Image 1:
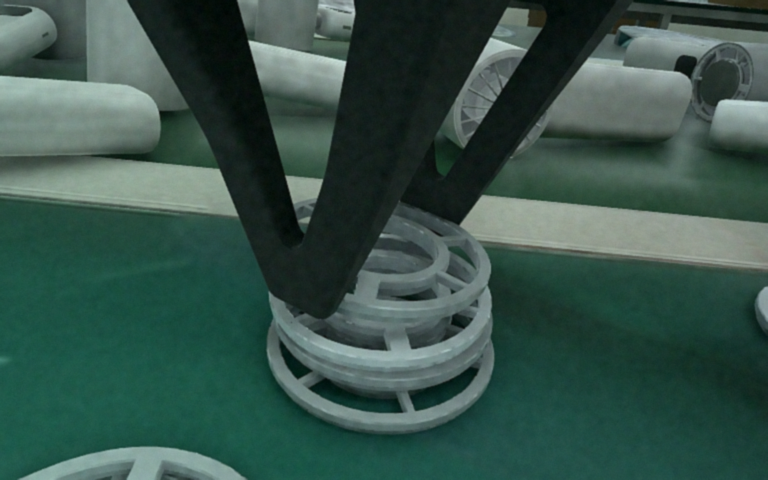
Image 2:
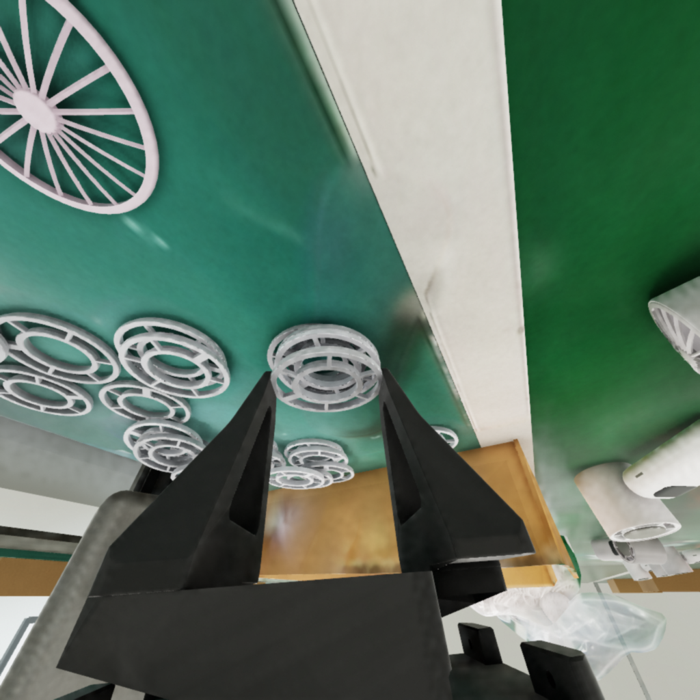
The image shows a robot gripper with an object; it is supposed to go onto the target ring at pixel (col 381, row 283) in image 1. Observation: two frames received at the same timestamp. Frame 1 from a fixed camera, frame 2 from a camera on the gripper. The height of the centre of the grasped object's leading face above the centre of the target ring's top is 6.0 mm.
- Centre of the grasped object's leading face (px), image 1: (376, 258)
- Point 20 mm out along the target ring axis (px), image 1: (388, 207)
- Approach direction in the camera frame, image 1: [-0.08, 0.88, 0.48]
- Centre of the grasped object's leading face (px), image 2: (327, 379)
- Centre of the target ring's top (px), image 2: (327, 372)
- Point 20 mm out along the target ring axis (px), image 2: (325, 407)
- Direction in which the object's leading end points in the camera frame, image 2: [-0.05, -0.78, 0.62]
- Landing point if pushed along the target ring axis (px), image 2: (328, 369)
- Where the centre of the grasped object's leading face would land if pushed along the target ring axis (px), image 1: (374, 279)
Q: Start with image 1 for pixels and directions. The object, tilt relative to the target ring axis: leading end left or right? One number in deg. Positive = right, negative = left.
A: -4.5
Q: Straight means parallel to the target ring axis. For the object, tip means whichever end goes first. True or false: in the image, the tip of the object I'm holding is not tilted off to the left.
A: False
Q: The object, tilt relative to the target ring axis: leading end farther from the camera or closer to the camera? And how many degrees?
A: 1.2° closer
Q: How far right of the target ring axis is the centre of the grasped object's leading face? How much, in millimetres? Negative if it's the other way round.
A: -2
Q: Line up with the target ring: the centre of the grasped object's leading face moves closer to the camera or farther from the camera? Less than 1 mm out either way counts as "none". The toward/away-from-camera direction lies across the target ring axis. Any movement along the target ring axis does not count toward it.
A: Closer
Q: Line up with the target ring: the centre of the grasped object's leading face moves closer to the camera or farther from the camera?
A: Closer
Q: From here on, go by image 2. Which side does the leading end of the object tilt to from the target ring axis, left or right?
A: Left
